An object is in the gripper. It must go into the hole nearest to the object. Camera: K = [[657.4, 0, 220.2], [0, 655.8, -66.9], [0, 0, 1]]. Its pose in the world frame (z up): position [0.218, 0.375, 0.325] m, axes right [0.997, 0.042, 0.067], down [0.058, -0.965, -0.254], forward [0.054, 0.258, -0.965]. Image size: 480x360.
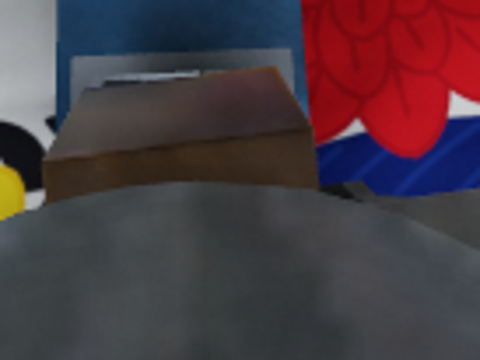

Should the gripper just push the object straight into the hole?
Not yet. Tilt the object's tail end 17 deg toward the top of the picture, pivoting on its leading end. Twist it 4 deg clockwise, as seen from its tail end. Move the object 1 mm left. Then guide it straight in.
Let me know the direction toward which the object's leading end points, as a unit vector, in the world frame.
[0.00, 0.29, -0.96]
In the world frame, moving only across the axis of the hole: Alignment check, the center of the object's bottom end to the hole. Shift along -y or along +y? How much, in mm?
0 mm
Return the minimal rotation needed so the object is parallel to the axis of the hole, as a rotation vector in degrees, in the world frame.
[-17, 0, 0]
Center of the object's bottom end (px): [190, 172]
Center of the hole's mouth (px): [186, 168]
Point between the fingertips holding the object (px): [192, 233]
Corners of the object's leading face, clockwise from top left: [82, 88], [276, 64], [296, 253], [104, 280]
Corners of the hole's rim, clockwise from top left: [92, 76], [273, 68], [286, 264], [91, 277]
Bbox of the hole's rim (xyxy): [91, 68, 286, 277]
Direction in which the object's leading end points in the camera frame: [-0.05, -0.03, 1.00]
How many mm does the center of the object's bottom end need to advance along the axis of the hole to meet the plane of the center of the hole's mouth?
Hard to tell when looking along the axis: probably 0 to 16 mm. A look from the side would help.
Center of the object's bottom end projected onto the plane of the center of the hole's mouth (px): [190, 169]
